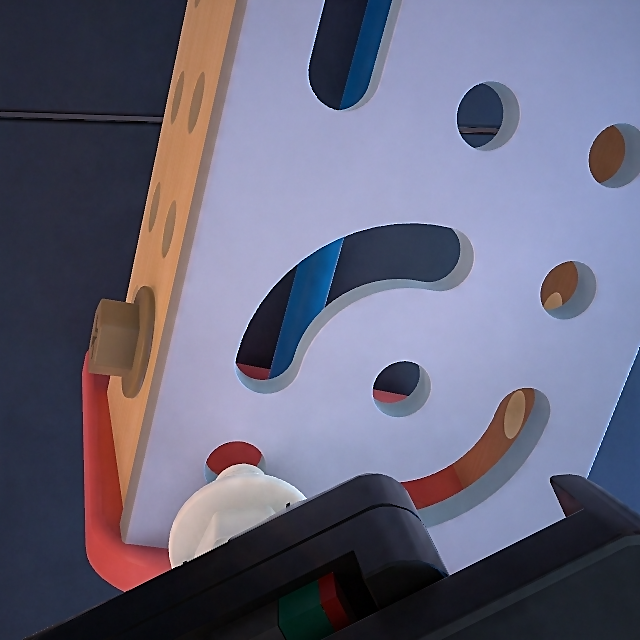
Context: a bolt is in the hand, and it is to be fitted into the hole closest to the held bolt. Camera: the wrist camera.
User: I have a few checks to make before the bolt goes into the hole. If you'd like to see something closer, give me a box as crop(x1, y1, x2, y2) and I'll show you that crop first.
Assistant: crop(180, 410, 350, 580)
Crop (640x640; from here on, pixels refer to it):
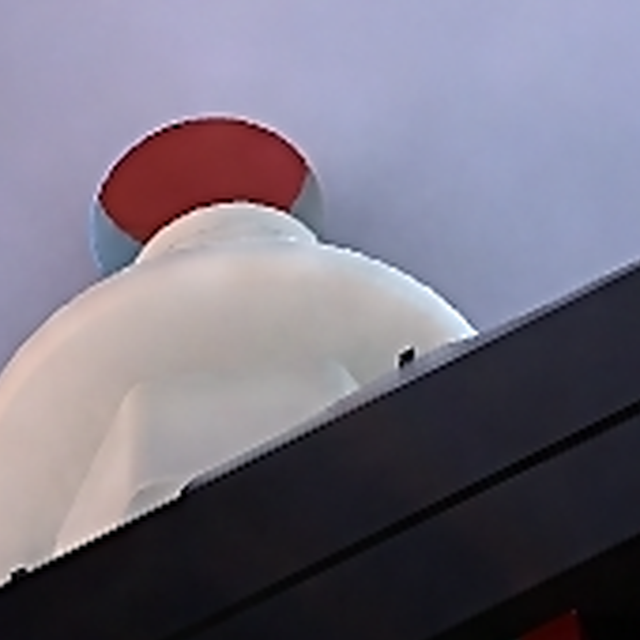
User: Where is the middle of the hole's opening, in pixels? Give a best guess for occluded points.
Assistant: x=209, y=222
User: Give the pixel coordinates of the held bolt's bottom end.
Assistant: x=232, y=281
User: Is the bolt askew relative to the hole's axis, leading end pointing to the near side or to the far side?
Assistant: Far side
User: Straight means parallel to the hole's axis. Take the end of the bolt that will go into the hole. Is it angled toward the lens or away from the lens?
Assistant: Away from the lens
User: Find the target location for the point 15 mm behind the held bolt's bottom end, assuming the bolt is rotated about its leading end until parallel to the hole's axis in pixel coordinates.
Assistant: x=252, y=406
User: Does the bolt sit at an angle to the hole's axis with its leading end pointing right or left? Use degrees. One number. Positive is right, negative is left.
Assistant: 2
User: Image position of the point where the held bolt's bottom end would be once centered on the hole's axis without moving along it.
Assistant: x=211, y=237
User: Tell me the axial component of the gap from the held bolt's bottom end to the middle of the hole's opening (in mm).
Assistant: 2.0
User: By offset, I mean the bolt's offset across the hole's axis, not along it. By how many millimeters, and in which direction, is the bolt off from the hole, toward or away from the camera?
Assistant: 3.6 mm away from the camera
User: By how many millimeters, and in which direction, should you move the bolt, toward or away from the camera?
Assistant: 3.6 mm toward the camera
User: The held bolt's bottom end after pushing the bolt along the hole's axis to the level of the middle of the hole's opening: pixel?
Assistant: x=230, y=266
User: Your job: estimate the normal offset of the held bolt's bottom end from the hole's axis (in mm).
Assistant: 3.7
